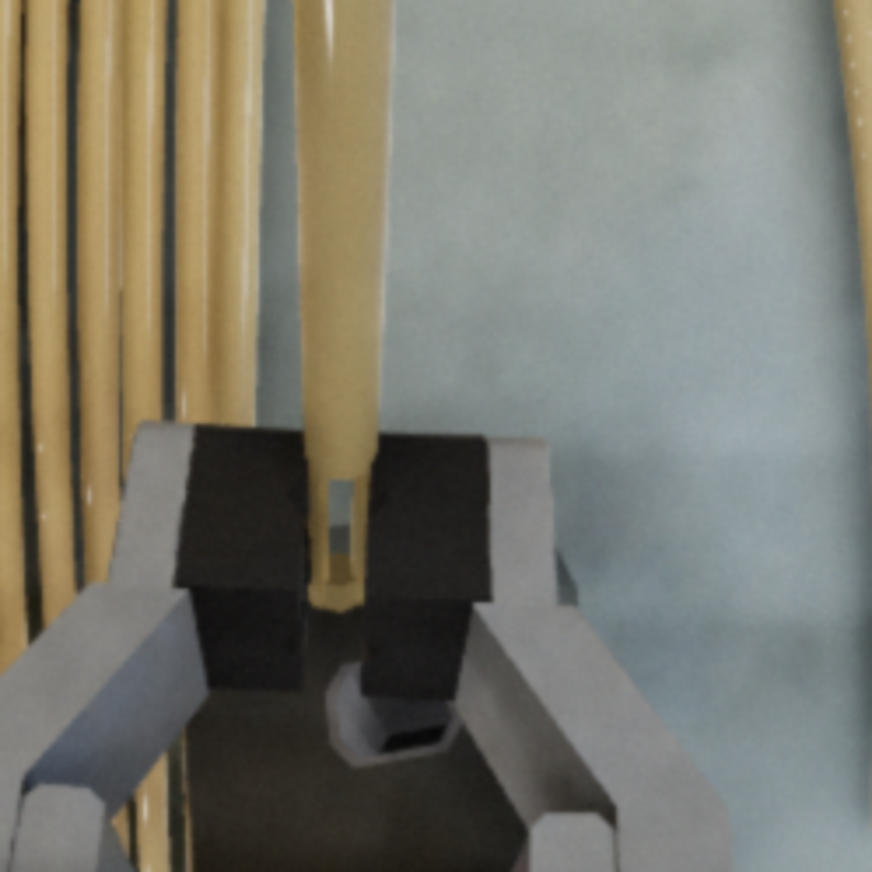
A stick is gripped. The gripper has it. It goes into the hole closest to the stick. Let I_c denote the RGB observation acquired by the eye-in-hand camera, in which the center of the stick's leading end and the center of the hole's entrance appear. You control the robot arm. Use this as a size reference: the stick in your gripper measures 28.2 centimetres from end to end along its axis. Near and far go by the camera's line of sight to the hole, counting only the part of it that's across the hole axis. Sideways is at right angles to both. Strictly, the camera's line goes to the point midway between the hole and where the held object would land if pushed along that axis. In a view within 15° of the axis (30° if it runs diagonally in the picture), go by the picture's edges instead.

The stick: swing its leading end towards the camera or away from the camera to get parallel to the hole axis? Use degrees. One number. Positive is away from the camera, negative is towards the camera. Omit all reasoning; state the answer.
+1
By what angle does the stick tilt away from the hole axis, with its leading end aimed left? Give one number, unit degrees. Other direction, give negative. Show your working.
Leading end at (339, 595)
50 mm back along its center line: (343, 181)
If it were straight, that would be at (161, 264)
The difference has a component of 202.3 px right
At about 15.64 px/mm, that's 202.3 / 15.64 = 12.9 mm
Its rear end leans asin(12.9 / 50) = 15° that way, so its leading end points left
So: +15
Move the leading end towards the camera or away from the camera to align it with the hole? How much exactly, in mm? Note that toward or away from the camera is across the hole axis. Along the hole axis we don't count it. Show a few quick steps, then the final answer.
Leading end at (339, 595), hole at (393, 707)
Gap along the axis ≈ 15.4 mm
Pushed straight in, it lands at (371, 654)
Its miss has a component of 56.6 px away from the camera
Scale that way ≈ 8.76 px/mm
Offset = 56.6 / 8.76 = 6.5 mm
So: towards, 6.5 mm
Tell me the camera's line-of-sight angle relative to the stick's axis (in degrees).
32 degrees
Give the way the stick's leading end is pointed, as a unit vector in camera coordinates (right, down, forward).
[0.00, 0.71, 0.71]
